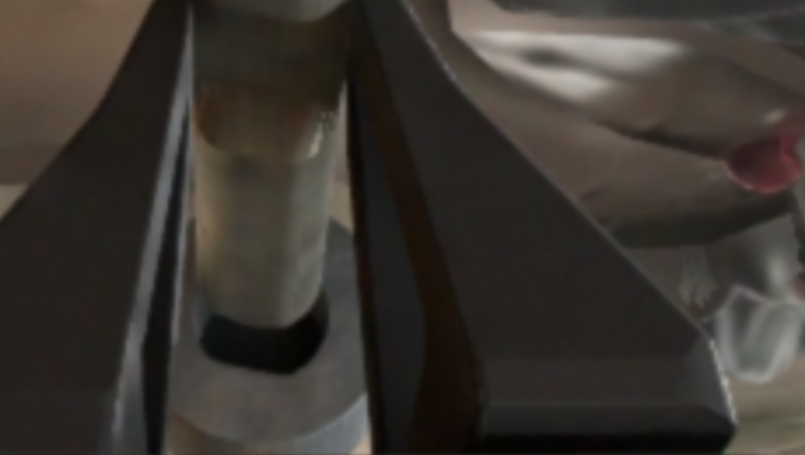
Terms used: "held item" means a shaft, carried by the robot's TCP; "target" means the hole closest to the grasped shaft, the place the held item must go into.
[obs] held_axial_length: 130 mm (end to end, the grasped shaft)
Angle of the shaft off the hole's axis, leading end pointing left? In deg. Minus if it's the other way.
1

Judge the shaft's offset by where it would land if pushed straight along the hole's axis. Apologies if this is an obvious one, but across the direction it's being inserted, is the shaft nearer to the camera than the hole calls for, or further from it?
further

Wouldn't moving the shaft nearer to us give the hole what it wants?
Yes

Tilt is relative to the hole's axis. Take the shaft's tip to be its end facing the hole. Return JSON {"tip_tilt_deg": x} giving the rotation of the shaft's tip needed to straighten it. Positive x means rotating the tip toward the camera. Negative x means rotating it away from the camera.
{"tip_tilt_deg": -3}

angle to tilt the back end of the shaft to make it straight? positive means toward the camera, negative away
+3°
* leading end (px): (259, 278)
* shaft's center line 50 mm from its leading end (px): (266, 104)
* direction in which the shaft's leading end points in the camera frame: [-0.04, 0.65, 0.76]
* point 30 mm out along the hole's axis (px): (261, 234)
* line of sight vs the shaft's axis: 27 deg
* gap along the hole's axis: 10.3 mm
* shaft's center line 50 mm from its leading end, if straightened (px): (258, 120)
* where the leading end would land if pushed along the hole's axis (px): (259, 303)
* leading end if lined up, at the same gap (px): (261, 288)
